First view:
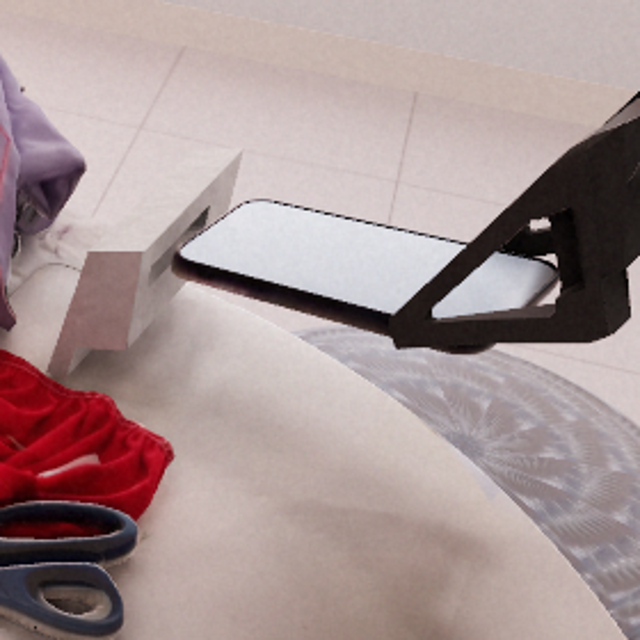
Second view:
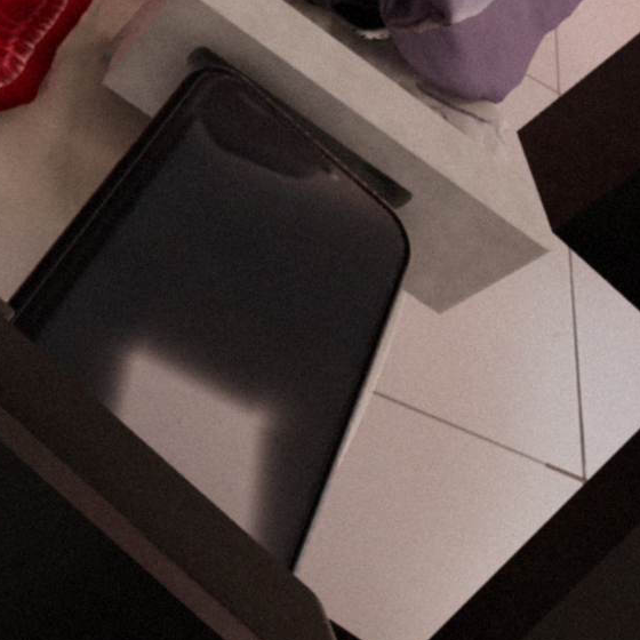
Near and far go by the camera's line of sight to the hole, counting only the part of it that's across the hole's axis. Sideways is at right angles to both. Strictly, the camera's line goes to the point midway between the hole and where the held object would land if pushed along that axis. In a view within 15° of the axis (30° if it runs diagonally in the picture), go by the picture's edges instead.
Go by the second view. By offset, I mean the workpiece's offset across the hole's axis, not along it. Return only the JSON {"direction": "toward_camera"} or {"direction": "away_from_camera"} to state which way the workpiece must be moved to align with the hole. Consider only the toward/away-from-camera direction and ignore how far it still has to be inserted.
{"direction": "away_from_camera"}

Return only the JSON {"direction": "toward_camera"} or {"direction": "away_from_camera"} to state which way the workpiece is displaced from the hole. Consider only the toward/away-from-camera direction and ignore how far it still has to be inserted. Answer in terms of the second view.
{"direction": "toward_camera"}

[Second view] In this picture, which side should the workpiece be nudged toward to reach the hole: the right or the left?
It should be nudged toward the left.

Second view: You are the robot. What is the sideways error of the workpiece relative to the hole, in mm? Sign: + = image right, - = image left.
+3.7 mm

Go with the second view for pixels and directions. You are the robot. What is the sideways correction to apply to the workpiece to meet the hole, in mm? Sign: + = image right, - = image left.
-3.7 mm

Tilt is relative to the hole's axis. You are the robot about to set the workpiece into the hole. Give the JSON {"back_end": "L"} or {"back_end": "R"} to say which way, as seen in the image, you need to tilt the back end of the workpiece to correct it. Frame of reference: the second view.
{"back_end": "R"}

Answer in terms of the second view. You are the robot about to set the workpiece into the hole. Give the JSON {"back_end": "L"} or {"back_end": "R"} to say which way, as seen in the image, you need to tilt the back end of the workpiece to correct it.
{"back_end": "R"}
